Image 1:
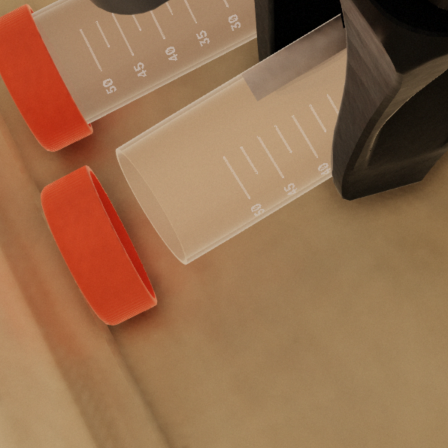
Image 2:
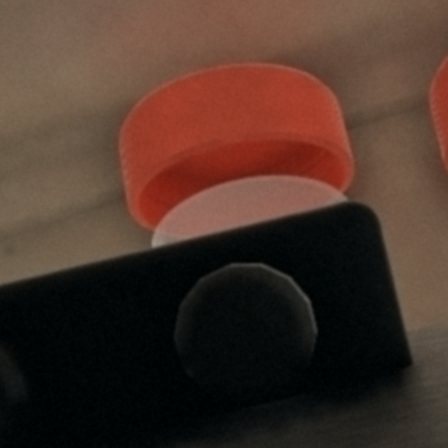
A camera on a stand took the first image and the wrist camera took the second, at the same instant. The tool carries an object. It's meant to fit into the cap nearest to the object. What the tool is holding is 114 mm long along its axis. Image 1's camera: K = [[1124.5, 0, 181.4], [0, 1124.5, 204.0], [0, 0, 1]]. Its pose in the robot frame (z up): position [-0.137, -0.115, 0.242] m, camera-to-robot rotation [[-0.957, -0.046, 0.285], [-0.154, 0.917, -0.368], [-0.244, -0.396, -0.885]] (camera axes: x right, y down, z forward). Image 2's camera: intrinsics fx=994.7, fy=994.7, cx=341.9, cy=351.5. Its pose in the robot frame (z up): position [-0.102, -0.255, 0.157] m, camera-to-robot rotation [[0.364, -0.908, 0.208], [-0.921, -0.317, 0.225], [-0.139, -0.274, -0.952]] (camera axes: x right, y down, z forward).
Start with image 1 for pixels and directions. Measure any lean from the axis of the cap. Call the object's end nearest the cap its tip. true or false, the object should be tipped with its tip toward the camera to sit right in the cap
true
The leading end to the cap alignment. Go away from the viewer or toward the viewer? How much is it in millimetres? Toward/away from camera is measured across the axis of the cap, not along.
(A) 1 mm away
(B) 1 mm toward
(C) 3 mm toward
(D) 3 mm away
D
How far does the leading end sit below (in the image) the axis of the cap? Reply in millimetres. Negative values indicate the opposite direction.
-3
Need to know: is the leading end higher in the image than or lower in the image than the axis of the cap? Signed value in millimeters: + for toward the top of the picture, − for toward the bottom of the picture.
+3
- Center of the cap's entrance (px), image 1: (122, 234)
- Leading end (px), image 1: (151, 206)
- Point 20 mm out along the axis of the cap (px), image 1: (202, 193)
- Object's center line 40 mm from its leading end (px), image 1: (308, 111)
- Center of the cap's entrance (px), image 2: (243, 192)
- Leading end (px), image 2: (254, 234)
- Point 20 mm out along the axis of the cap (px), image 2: (267, 314)
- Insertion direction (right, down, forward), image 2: [-0.21, -0.94, 0.27]
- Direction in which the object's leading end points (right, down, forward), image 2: [-0.21, -0.90, 0.38]
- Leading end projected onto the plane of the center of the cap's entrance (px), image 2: (243, 181)
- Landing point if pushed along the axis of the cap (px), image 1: (116, 224)
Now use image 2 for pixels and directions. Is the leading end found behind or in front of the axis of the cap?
In front
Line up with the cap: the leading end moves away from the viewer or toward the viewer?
Away
